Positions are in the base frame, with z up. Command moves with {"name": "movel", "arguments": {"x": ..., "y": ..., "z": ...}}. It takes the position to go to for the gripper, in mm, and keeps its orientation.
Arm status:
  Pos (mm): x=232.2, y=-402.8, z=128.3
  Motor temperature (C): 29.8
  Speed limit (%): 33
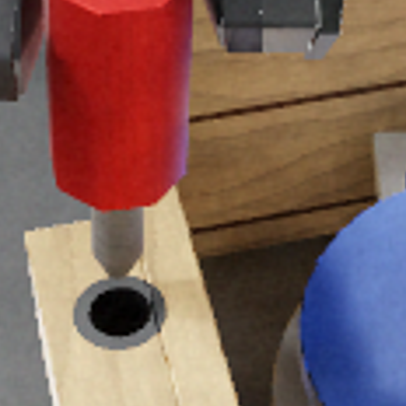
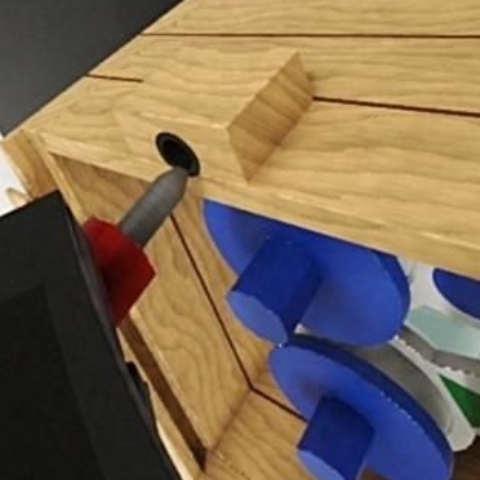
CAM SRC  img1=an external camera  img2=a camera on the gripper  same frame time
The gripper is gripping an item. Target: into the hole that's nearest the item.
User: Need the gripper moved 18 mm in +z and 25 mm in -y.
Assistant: {"name": "movel", "arguments": {"x": 232.2, "y": -427.8, "z": 146.3}}
